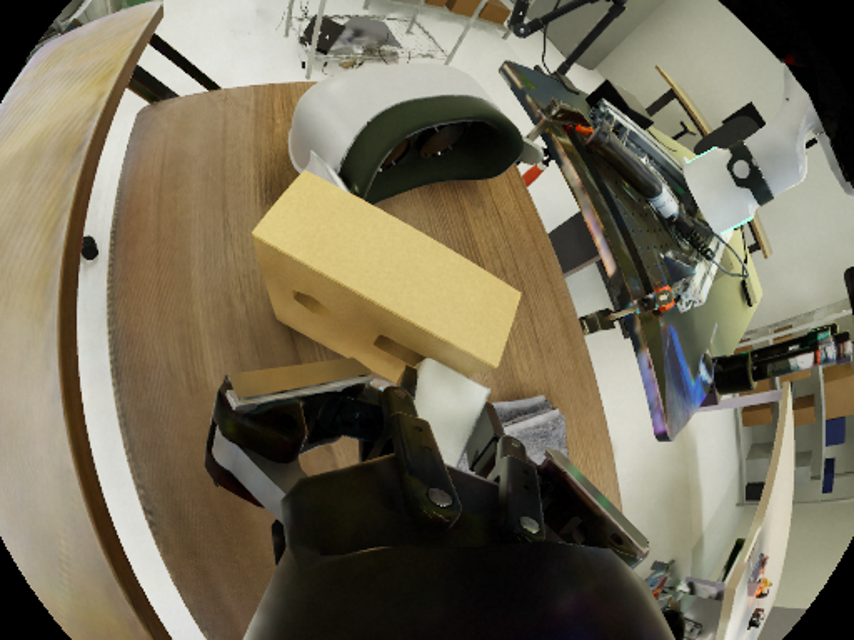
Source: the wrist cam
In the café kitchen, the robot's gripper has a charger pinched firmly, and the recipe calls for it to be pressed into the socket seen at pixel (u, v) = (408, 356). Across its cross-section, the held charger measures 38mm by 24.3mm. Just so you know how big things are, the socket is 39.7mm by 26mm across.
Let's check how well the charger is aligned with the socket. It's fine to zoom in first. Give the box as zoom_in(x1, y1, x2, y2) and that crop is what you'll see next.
zoom_in(320, 270, 580, 530)
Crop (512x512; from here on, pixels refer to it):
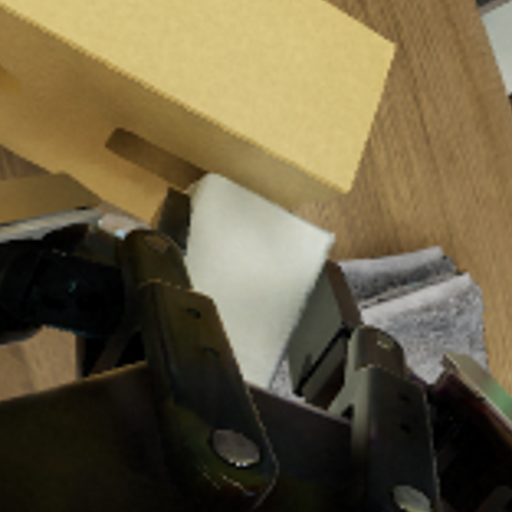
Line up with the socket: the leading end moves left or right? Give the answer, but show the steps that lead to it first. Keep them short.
Leading end at (261, 206), socket at (174, 171)
Gap along the axis ≈ 0.2 mm
Pushed straight in, it lands at (261, 206)
Its miss has a component of 93.8 px right
Scale that way ≈ 3.78 px/mm
Offset = 93.8 / 3.78 = 24.8 mm
=> Left
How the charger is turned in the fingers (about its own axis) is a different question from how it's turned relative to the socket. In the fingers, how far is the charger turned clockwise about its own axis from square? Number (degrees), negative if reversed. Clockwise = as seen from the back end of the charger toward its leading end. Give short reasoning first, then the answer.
Across its leading end, its midline runs from (199, 174) to (319, 236)
Square in the fingers, that would run from (197, 175) to (322, 235)
So it's rolled about 7° clockwise
=> 7
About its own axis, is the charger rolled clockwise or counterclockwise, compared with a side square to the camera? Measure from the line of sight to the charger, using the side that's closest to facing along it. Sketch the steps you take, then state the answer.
Across its leading end, its midline runs from (199, 174) to (319, 236)
Square to the camera, that would run from (195, 179) to (327, 233)
So it's rolled about 20° clockwise
=> Clockwise
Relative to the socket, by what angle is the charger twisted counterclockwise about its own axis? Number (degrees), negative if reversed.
0
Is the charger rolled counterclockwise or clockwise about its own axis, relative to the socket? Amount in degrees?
0°
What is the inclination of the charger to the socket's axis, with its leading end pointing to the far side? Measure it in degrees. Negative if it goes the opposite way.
-1
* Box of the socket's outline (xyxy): [99, 125, 257, 208]
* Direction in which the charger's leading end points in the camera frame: [0.39, -0.84, 0.37]
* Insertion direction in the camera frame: [0.38, -0.84, 0.39]
